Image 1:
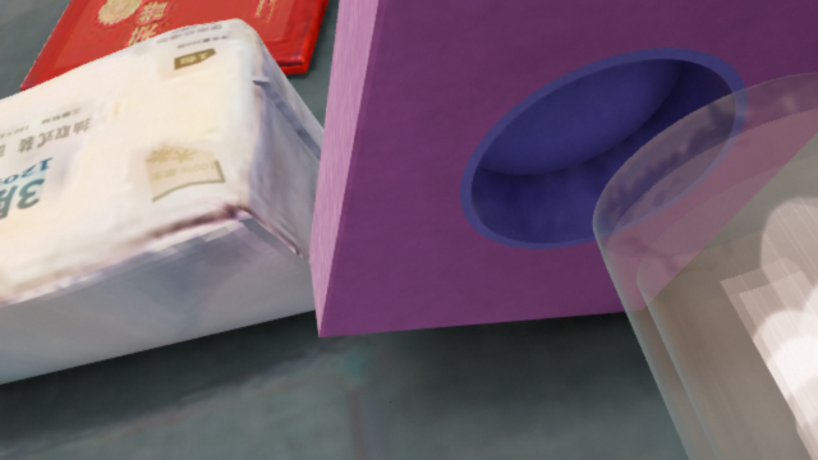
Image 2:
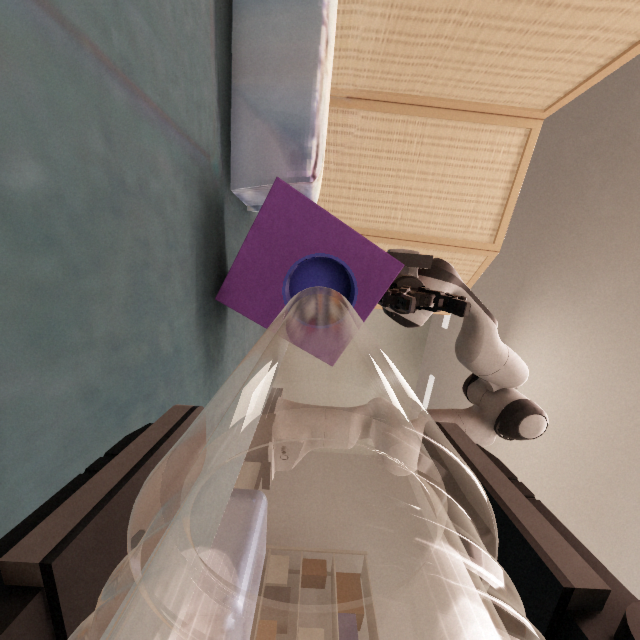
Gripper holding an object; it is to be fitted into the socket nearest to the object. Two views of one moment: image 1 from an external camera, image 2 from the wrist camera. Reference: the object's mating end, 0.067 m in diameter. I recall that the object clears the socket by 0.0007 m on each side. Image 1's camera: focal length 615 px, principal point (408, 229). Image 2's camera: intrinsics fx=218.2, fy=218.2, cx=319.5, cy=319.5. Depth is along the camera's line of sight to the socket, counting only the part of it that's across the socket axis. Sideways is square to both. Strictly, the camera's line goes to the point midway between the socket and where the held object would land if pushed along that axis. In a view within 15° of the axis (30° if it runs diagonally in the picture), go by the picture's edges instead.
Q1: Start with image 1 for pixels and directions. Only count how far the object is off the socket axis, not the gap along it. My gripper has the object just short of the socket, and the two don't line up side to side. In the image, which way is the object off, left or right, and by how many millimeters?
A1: Right, 24.1 mm
